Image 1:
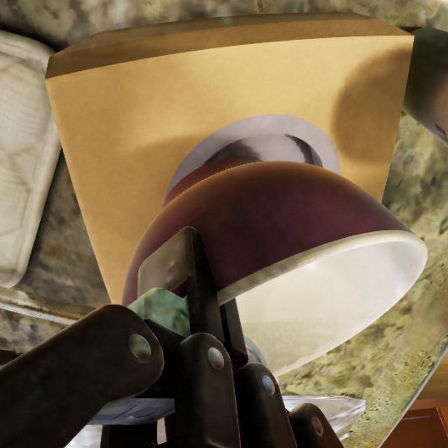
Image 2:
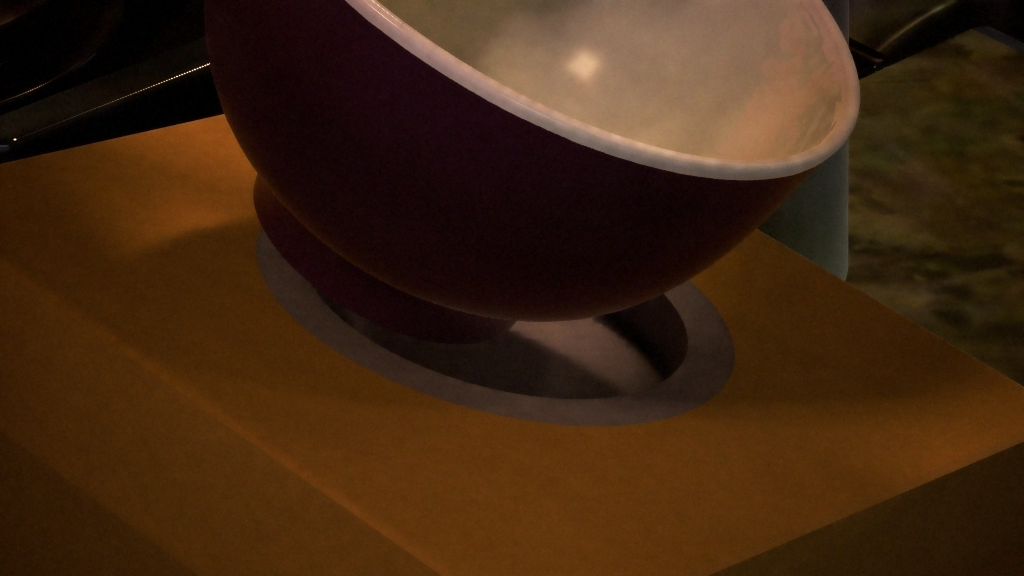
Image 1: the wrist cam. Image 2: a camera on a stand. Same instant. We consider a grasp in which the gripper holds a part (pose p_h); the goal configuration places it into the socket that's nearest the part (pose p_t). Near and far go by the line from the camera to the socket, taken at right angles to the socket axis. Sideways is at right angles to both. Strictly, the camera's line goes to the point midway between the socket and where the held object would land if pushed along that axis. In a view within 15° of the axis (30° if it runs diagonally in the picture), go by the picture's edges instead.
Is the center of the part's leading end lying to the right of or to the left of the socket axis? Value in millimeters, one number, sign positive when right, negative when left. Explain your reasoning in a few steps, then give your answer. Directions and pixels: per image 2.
Leading end at [388, 244], socket at [497, 296]
Gap along the axis ≈ 8.9 mm
Pushed straight in, it lands at [377, 289]
Its miss has a component of 117.8 px left
Scale that way ≈ 5.71 px/mm
Offset = 117.8 / 5.71 = 20.6 mm
Answer: -20.6

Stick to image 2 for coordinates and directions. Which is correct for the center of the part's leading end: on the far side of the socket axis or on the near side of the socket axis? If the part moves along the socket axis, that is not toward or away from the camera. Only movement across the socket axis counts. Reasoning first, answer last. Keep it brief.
Image 2: leading end at [388, 244], socket at [497, 296]
Image 1: leading end at [220, 201], socket at [257, 199]
Let g be the gap along the axis, d the offset away from image 2's camera, and s the offset to the right in image 2
s ≈ -20.6 mm
In image 2 it looks 3.4 mm out along the axis: 0.9 g + 0.44 d + 0.01 s = 3.4
In image 1 it looks -13.6 mm across the axis (right is positive): 0.98 d + 0.18 s = -13.6
Solving: g = 8.9 mm, d = -10.1 mm
Answer: near side

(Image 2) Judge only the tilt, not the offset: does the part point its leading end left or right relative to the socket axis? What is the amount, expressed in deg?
left, 13°

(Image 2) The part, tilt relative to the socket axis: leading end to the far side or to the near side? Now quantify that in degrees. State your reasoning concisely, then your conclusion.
If it were straight, the part would be seen about 64° from end-on
It's seen about 60° from end-on
Its tail end leans 64 - 60 = 4° to the near side, so its leading end points to the far side
Answer: far side, 4°

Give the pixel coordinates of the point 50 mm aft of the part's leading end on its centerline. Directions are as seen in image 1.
[269, 303]

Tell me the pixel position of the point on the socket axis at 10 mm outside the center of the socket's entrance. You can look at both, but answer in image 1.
[265, 212]

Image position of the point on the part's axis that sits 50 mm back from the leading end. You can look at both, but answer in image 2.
[519, 17]

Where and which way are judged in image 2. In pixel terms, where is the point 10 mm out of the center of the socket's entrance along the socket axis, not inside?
[511, 246]

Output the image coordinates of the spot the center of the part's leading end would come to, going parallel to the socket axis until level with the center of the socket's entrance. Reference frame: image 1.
[214, 189]

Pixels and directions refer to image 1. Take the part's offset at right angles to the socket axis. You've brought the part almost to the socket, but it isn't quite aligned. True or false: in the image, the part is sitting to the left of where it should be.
True

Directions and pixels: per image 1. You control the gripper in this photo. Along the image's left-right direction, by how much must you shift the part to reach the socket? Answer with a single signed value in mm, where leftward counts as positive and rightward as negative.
-14.6 mm
